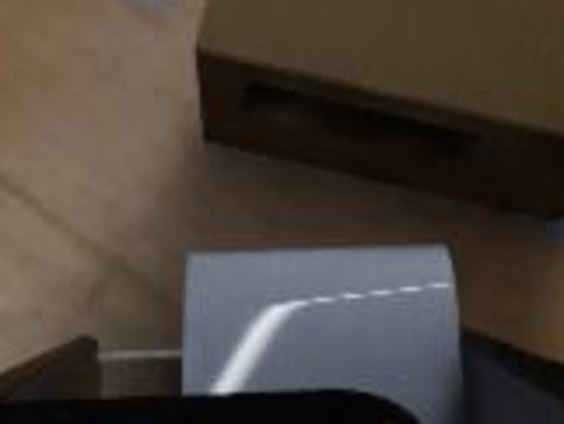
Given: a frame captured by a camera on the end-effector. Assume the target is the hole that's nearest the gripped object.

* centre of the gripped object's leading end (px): (316, 250)
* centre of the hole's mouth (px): (354, 124)
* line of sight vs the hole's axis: 77.7°
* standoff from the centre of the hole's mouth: 23.5 mm
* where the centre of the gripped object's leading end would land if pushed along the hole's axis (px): (343, 114)
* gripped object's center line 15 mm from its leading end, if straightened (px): (296, 346)

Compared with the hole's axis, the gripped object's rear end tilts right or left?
right

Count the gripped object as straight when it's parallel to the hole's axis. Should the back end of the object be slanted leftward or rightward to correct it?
It should be slanted leftward.

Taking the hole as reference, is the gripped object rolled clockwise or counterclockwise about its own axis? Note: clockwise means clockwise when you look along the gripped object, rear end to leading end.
counterclockwise

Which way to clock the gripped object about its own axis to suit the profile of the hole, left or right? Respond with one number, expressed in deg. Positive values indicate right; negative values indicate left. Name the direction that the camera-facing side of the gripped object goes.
3.1

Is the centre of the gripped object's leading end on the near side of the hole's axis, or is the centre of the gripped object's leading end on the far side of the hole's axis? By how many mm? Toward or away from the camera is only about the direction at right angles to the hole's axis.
Can't tell exactly from this view: somewhere between 14.0 mm to the near side and 1.0 mm to the near side. A closer look or another angle would help.
